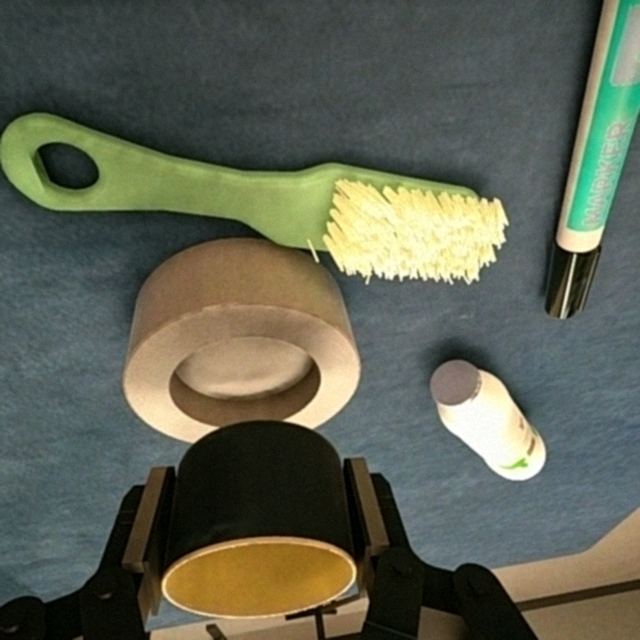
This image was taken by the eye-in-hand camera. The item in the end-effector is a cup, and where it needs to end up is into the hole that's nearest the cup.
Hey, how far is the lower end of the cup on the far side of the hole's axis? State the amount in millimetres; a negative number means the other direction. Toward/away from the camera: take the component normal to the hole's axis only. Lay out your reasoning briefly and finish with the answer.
Leading end at (261, 461), hole at (247, 387)
Gap along the axis ≈ 29.9 mm
Pushed straight in, it lands at (256, 393)
Its miss has a component of 6.6 px away from the camera
Scale that way ≈ 1.48 px/mm
Offset = 6.6 / 1.48 = 4.5 mm
=> 4.5

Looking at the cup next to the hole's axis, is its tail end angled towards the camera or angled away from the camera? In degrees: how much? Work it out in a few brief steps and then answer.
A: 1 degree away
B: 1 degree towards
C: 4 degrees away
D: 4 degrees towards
Leading end at (261, 461)
30 mm back along its center line: (261, 545)
If it were straight, that would be at (267, 547)
The difference has a component of 2.6 px towards the camera
At about 1.14 px/mm, that's 2.6 / 1.14 = 2.3 mm
Its tail end leans asin(2.3 / 30) = 4° that way, so its leading end points away from the camera
=> D
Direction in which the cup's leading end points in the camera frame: [-0.10, -0.65, 0.75]
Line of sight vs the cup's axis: 58 degrees
